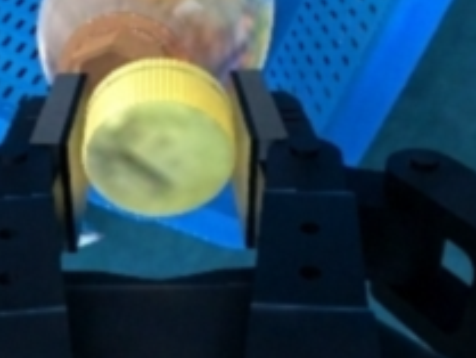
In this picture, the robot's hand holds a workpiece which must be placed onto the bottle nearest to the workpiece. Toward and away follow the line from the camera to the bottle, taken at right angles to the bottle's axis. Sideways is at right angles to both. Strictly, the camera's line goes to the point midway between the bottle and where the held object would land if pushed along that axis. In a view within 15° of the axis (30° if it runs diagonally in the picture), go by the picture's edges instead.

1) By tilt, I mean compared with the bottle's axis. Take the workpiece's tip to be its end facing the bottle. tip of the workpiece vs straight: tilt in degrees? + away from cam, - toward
-6°
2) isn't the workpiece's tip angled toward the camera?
yes
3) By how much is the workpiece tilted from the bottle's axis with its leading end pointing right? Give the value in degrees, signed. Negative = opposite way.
-12
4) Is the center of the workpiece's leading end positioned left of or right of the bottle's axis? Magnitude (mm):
Right, 11 mm
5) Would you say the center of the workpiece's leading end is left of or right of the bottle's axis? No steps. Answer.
Right
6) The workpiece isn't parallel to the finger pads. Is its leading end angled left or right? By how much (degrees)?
0 degrees
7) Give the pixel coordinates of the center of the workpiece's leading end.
(159,121)
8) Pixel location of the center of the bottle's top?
(113,99)
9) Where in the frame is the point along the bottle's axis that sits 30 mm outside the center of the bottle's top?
(78,164)
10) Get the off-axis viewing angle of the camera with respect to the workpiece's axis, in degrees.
35 degrees
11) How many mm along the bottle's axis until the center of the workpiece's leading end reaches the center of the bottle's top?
6 mm
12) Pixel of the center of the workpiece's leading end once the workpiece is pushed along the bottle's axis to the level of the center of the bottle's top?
(163,110)
